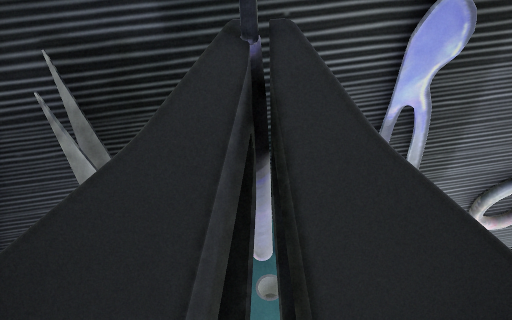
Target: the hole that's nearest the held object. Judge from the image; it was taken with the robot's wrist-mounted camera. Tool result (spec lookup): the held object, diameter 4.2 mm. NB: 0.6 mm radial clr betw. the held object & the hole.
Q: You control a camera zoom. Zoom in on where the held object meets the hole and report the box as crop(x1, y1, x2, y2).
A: crop(170, 130, 360, 320)
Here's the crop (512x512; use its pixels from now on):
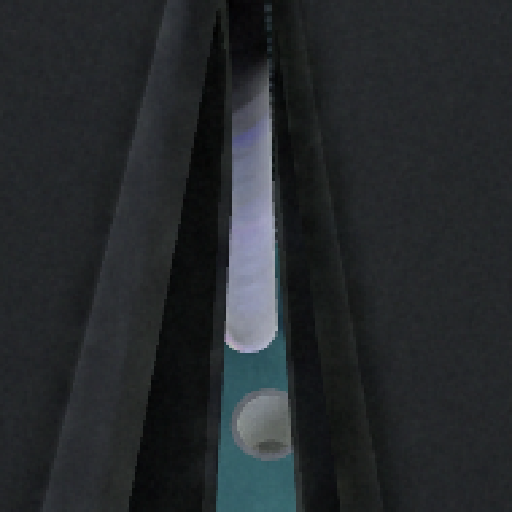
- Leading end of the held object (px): [248, 330]
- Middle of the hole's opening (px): [268, 423]
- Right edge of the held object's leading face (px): [276, 328]
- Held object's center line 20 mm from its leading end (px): [240, 186]
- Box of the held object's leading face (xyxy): [220, 304, 276, 355]
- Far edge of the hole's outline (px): [266, 395]
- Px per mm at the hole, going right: 11.3
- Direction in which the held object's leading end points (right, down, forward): [0.04, 0.60, 0.80]
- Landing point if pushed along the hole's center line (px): [256, 446]
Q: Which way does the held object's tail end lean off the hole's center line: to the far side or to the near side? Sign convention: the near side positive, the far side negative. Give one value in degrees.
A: 1
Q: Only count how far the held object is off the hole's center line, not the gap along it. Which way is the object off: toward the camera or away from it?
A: Toward the camera, 2.0 mm.
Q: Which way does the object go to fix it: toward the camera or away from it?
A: Away from the camera, 2.0 mm.
